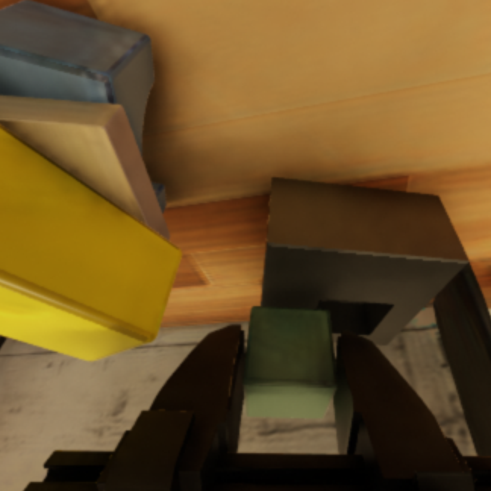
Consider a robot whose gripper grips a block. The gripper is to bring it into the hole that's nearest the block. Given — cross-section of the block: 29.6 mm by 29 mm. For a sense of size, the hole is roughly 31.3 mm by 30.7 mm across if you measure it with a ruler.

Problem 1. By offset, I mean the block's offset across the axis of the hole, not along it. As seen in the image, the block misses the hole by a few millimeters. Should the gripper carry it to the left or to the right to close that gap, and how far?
To the right, 25.4 mm
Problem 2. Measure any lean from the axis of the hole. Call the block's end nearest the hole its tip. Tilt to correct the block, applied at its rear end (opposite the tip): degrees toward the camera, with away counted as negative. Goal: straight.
-8°
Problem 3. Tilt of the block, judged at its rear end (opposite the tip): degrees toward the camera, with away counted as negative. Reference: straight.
8°
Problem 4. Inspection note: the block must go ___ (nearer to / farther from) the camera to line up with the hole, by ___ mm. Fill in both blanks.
Farther from, 10.7 mm
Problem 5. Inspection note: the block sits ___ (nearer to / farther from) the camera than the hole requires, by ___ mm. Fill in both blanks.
Nearer to, 10.7 mm
